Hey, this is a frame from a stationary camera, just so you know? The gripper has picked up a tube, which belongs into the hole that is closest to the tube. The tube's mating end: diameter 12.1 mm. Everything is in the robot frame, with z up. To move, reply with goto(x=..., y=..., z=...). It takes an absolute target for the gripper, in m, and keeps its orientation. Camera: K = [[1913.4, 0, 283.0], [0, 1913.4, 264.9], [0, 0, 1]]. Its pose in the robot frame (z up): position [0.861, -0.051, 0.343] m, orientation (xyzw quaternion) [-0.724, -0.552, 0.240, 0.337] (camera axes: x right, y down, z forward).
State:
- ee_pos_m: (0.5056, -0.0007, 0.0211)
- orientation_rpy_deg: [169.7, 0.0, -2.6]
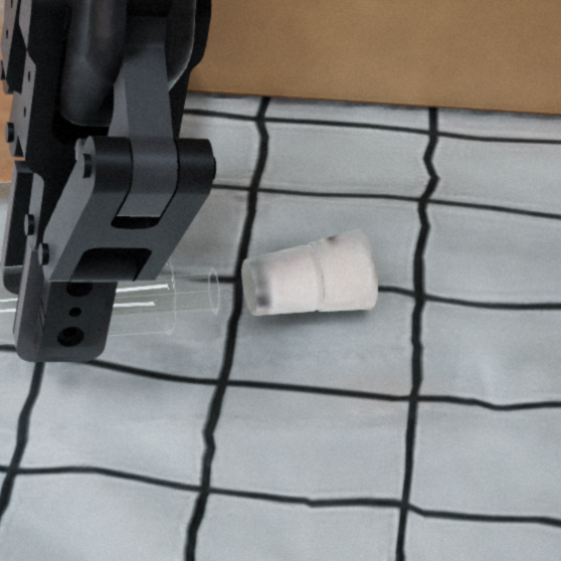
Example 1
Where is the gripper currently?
(0.5056, -0.0007, 0.0211)
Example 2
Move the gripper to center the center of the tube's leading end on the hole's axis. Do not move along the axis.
goto(x=0.5029, y=-0.0008, z=0.0178)
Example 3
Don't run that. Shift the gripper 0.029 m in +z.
goto(x=0.5056, y=-0.0007, z=0.0501)
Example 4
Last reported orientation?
[169.7, 0.0, -2.6]
